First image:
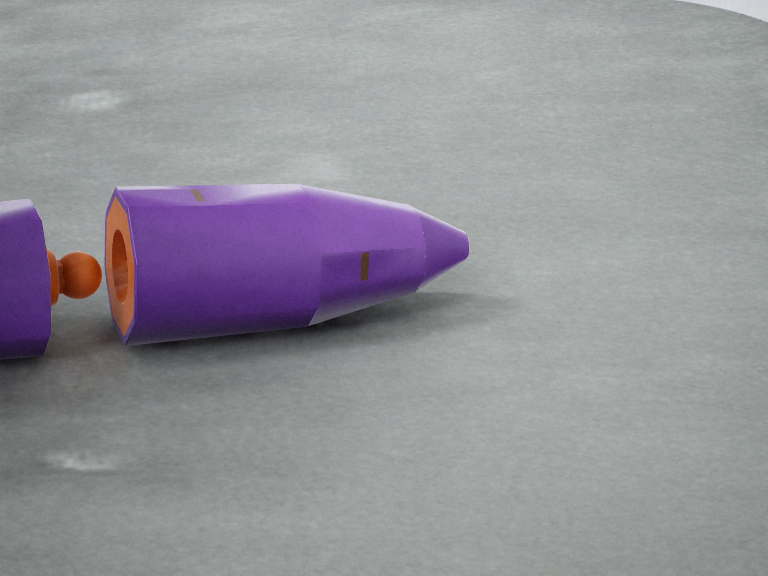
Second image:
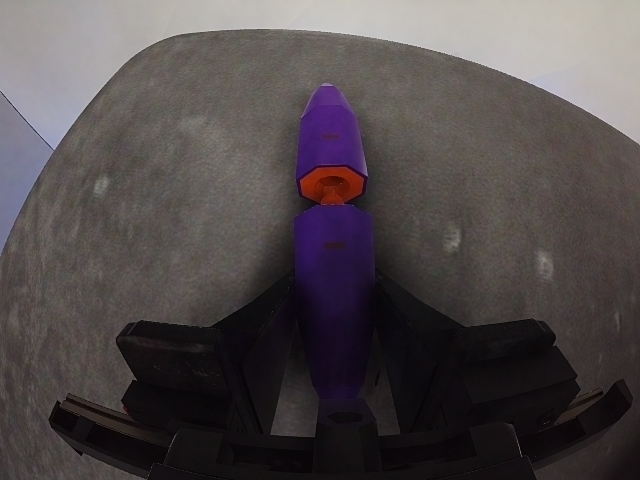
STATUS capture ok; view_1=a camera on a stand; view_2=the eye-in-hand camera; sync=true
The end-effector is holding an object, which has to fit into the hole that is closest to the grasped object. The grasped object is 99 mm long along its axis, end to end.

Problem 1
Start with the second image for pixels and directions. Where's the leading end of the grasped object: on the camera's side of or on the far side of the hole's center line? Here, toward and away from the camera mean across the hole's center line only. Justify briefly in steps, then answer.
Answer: The second image: leading end at (331, 195), hole at (332, 186)
The first image: leading end at (101, 273), hole at (120, 266)
Let g be the gap along the axis, d the offset away from the second image's camera, and s the offset to the right in the second image
s ≈ -0.4 mm
In the second image it looks 4.5 mm out along the axis: 0.82 g + 0.57 d = 4.5
In the first image it looks 1.4 mm across the axis (down is positive): 0.94 d + 0.35 s = 1.4
Solving: g = 4.3 mm, d = 1.6 mm
So: Far side
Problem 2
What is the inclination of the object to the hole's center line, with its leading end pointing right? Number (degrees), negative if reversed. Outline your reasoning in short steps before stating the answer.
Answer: Leading end at (331, 195)
50 mm back along its center line: (335, 298)
If it were straight, that would be at (335, 298)
The difference has a component of 0.2 px left
At about 2.42 px/mm, that's 0.2 / 2.42 = 0.1 mm
Its back end leans asin(0.1 / 50) = 0° that way
So: 0
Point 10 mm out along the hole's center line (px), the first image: (77, 269)
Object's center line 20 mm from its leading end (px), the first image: (15, 280)
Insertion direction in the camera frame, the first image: [0.96, -0.07, 0.28]
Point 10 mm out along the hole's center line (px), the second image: (332, 204)
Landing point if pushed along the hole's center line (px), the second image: (331, 188)
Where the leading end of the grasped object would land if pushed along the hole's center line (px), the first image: (120, 272)
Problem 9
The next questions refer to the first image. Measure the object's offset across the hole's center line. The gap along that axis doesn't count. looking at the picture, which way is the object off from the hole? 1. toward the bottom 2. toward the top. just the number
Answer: 1
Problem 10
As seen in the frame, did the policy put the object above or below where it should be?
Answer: Below
